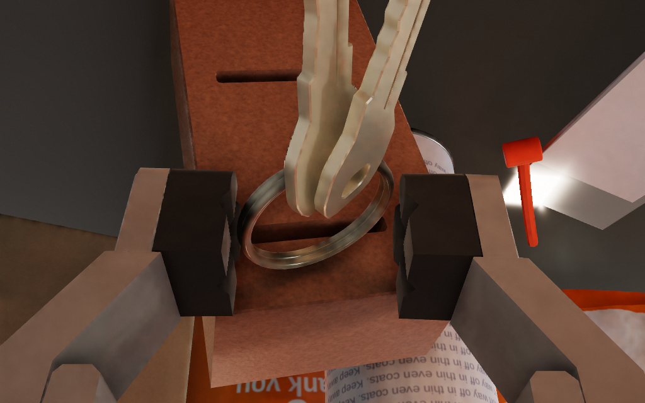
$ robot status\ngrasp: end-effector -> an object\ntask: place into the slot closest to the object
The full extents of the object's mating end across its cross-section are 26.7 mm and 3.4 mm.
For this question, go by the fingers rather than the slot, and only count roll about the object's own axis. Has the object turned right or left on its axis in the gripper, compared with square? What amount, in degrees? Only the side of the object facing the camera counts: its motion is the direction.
25° right

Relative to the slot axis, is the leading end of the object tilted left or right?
Right

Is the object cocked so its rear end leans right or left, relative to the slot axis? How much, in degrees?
6° left

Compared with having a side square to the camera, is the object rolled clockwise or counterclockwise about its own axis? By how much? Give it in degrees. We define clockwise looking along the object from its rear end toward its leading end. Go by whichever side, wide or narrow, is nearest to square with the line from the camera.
29° counterclockwise

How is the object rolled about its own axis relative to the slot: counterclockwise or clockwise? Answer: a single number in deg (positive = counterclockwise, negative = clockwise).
12

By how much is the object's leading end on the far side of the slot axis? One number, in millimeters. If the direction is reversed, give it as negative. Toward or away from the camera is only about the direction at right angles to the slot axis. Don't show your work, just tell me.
-7.7

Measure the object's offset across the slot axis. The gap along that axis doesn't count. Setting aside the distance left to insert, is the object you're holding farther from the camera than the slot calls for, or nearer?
Nearer
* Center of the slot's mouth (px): (317, 228)
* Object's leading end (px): (312, 257)
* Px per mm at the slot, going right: 5.3
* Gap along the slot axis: 2.0 mm
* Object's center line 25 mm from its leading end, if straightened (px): (338, 164)
